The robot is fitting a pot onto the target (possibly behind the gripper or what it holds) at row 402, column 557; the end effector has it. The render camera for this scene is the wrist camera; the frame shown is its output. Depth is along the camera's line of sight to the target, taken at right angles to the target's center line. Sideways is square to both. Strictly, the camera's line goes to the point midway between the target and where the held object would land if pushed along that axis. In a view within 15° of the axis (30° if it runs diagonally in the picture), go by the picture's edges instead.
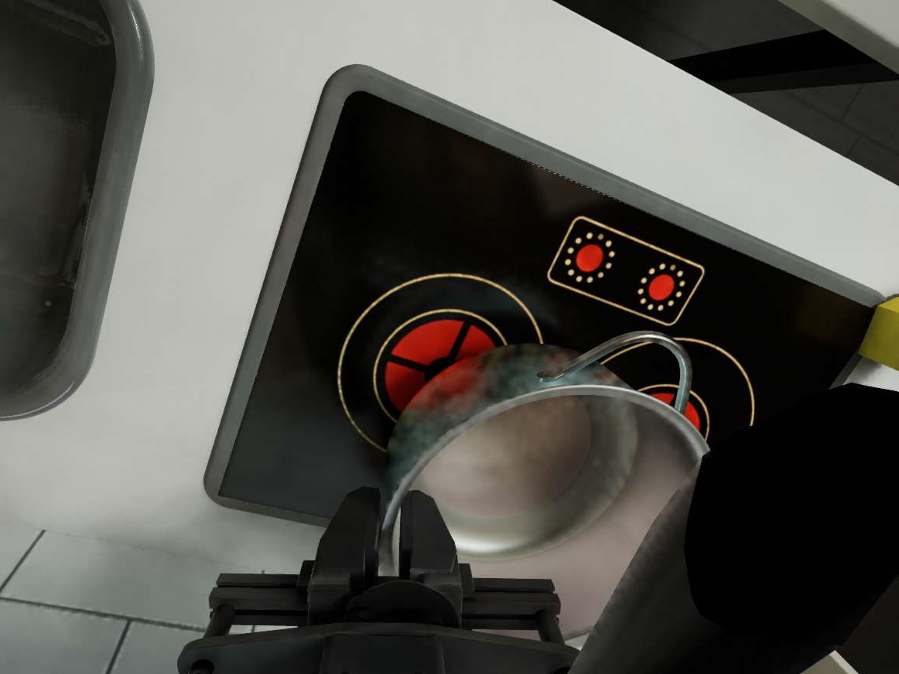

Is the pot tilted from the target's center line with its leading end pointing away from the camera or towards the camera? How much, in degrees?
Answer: towards, 1°
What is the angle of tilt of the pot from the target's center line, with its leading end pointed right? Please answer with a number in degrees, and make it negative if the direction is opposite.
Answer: +1
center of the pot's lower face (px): [506, 449]
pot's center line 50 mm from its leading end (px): [550, 533]
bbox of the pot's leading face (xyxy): [400, 352, 608, 531]
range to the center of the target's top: 24.8 cm
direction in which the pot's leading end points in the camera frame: [-0.12, -0.38, 0.92]
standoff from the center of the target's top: 11 mm
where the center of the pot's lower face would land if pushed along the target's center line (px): [499, 435]
